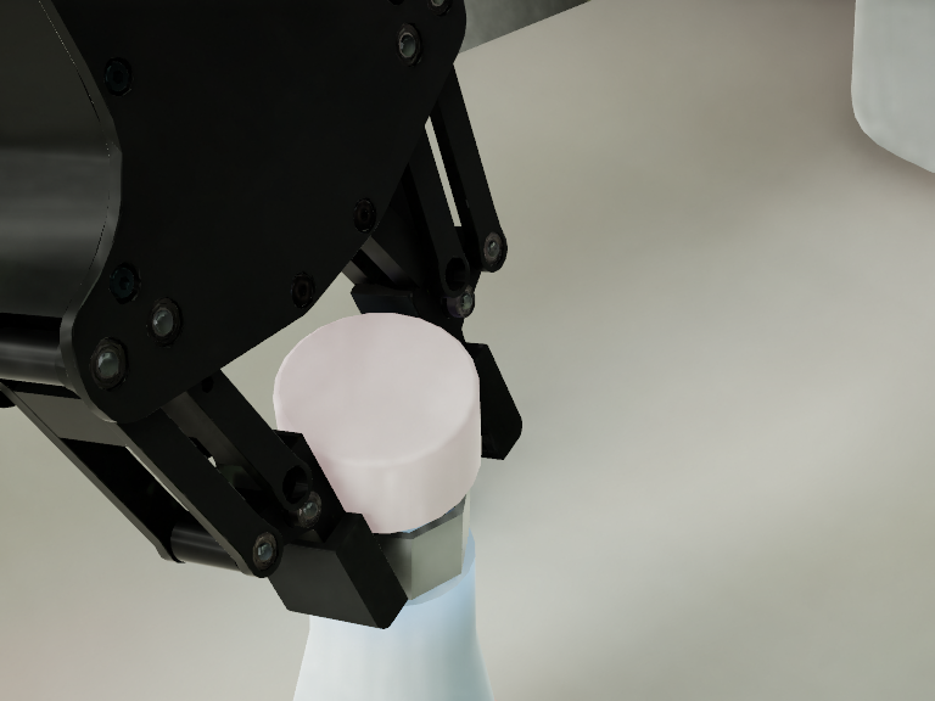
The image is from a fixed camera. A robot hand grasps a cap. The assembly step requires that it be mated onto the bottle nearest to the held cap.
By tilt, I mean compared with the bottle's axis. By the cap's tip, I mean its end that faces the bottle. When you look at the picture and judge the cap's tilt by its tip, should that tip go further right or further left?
The tip should go further left.
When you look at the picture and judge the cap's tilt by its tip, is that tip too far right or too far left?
The tip is too far right.
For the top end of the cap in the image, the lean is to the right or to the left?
left
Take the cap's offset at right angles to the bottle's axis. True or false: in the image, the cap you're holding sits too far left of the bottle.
True
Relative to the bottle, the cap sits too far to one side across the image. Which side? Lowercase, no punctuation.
left
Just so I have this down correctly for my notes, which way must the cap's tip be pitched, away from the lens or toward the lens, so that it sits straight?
Toward
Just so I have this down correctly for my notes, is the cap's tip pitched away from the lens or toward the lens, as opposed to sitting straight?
Away
